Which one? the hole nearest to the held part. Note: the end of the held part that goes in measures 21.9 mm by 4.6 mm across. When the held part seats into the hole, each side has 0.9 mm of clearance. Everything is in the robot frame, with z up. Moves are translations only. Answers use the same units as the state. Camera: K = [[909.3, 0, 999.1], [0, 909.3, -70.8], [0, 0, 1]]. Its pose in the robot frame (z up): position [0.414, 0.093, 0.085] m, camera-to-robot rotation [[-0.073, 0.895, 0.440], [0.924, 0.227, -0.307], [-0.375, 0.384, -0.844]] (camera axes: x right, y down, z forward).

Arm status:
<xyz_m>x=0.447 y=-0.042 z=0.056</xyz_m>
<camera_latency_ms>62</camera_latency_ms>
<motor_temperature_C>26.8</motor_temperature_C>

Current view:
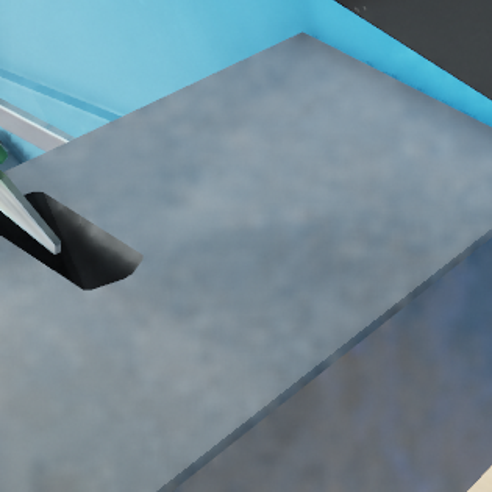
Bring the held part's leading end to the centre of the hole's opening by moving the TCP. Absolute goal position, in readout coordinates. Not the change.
x=0.451 y=-0.043 z=0.053
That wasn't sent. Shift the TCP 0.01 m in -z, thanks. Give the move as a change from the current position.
x=0.000 y=0.000 z=-0.010
